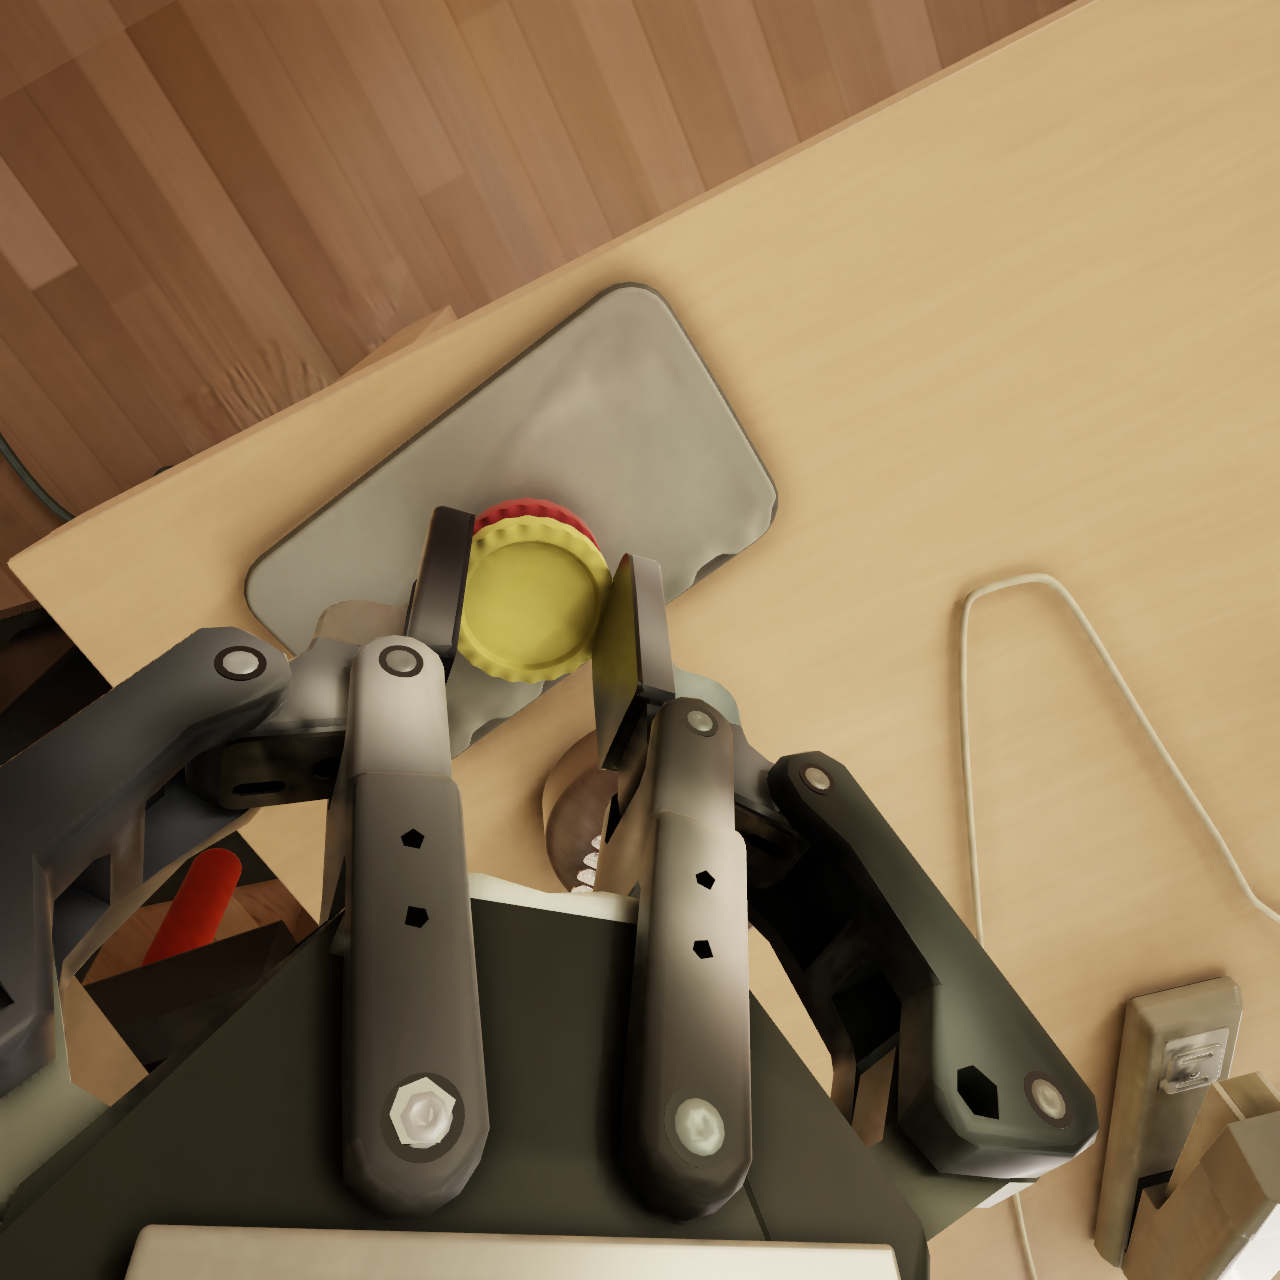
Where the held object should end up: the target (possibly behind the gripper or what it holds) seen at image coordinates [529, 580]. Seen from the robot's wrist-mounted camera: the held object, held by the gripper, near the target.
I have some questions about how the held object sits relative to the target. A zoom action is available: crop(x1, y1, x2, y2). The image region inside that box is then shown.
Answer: crop(400, 440, 680, 720)
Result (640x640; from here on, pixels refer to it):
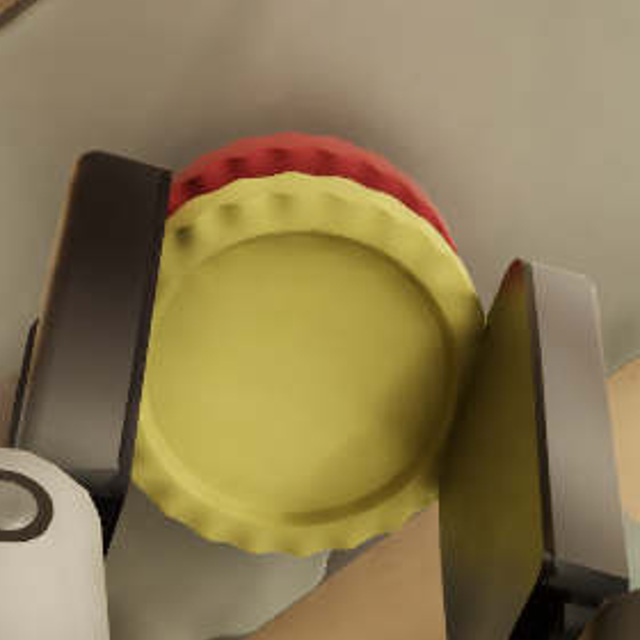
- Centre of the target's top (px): (295, 321)
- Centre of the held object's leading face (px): (295, 355)
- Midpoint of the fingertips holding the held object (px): (314, 300)
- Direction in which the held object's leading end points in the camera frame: [-0.17, -0.42, 0.89]
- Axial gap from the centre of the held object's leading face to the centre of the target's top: 15.1 mm
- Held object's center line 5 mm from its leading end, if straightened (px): (297, 377)
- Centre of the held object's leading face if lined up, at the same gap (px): (301, 382)
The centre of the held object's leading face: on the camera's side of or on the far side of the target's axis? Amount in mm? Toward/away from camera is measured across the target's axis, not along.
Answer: Camera's side, 2.4 mm
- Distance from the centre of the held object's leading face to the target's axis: 2.4 mm
